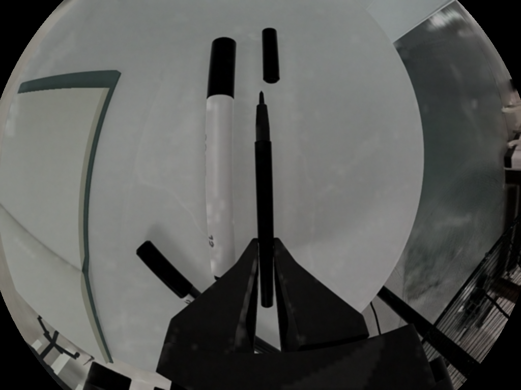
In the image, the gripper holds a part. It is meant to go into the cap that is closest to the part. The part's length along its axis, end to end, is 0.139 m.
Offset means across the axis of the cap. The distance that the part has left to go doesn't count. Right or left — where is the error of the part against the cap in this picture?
Left
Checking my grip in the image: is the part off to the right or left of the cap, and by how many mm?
Left, 6.2 mm
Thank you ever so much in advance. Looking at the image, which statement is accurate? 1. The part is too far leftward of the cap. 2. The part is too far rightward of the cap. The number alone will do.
1
